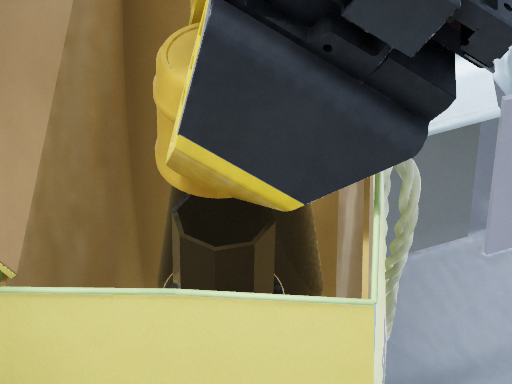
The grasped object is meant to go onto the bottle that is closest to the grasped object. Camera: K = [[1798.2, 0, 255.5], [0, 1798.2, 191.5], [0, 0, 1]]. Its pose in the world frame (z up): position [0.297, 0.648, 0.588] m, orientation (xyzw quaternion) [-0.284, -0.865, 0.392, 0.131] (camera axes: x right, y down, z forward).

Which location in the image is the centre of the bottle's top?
[223, 215]

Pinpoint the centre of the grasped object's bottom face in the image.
[218, 157]

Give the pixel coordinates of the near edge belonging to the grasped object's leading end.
[219, 198]

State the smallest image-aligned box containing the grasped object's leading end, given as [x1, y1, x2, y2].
[155, 118, 282, 198]

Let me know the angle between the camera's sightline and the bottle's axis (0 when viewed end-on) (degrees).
48°

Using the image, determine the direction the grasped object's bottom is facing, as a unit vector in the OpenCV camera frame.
[-0.01, 0.76, 0.65]

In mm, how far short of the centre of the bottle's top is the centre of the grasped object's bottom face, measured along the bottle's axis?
16.1 mm

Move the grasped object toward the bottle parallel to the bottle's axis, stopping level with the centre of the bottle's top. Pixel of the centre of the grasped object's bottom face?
[219, 202]

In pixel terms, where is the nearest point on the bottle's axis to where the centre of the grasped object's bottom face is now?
[223, 169]

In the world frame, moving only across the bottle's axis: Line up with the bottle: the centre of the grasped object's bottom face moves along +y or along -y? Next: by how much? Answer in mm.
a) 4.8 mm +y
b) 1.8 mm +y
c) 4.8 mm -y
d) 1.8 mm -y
a

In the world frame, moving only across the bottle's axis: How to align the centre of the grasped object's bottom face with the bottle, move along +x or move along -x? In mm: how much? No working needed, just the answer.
+x, 2.0 mm

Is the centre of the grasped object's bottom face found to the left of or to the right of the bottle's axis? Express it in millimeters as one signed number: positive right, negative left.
-1.1

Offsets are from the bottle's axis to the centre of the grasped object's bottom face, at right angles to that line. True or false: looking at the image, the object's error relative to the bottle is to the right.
False

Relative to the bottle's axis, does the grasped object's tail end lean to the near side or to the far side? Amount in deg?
Far side, 1°

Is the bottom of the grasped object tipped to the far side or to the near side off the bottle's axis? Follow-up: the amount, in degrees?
Near side, 1°

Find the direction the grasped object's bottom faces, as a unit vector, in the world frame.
[0.01, 0.01, -1.00]

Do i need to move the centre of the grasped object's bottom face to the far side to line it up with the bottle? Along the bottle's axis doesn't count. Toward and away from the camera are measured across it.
No

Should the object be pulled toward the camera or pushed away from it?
pulled

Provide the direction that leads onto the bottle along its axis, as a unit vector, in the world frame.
[0.00, 0.00, -1.00]
